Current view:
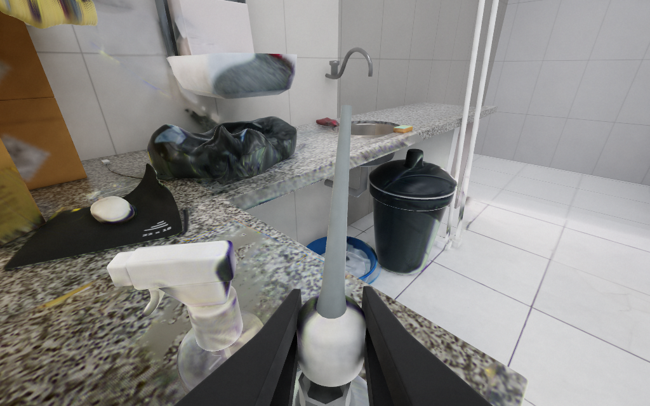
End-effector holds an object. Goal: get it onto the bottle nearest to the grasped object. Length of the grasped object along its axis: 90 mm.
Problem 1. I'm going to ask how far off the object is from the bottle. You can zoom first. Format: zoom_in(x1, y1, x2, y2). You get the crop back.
zoom_in(160, 96, 470, 406)
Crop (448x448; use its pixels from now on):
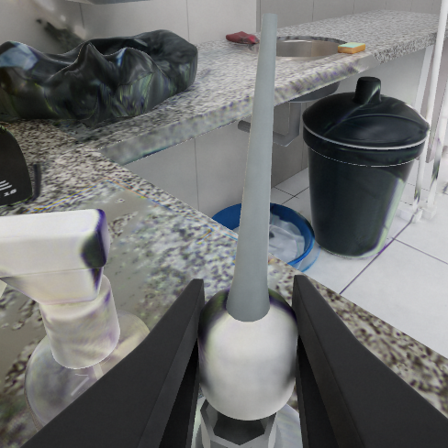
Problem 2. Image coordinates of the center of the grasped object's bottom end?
(247, 374)
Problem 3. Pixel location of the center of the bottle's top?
(238, 409)
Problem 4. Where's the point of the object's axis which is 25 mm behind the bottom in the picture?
(248, 299)
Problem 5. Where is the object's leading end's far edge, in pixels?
(246, 336)
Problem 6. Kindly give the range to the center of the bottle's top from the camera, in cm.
12.4 cm
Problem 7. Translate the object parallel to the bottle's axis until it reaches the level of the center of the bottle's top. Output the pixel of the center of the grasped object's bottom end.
(246, 389)
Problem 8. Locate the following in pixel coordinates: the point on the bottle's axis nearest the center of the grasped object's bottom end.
(238, 393)
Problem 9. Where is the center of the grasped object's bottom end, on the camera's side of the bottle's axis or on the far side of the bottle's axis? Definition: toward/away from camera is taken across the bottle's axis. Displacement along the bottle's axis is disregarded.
far side
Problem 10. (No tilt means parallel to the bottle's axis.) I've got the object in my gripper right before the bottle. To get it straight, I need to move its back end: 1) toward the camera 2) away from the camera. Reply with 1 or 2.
1
